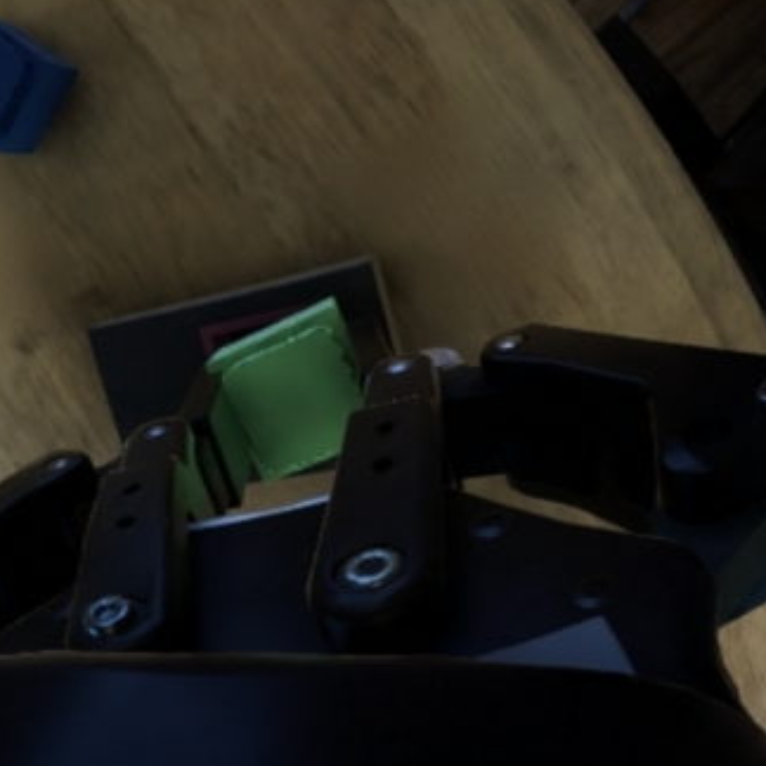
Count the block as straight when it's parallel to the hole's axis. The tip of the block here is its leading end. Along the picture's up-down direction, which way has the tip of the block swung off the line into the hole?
Downward
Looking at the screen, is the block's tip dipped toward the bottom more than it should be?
Yes
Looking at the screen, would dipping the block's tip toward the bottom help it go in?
No
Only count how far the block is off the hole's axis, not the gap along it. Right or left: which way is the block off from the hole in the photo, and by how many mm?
Right, 5.9 mm
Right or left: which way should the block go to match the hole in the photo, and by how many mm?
Left, 5.9 mm
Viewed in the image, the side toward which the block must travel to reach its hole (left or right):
Left
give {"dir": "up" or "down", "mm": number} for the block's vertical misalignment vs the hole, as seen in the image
{"dir": "up", "mm": 2.7}
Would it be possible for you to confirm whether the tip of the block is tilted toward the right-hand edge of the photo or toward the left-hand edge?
It is tilted toward the left-hand edge.
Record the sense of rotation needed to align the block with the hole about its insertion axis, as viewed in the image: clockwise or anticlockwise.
clockwise
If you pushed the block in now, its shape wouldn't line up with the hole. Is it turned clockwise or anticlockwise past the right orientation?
It's turned anticlockwise past it.
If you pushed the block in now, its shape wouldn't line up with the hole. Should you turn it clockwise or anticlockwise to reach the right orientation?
Turn it clockwise.
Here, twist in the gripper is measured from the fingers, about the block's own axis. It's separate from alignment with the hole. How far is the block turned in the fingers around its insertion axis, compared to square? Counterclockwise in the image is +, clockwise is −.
9°
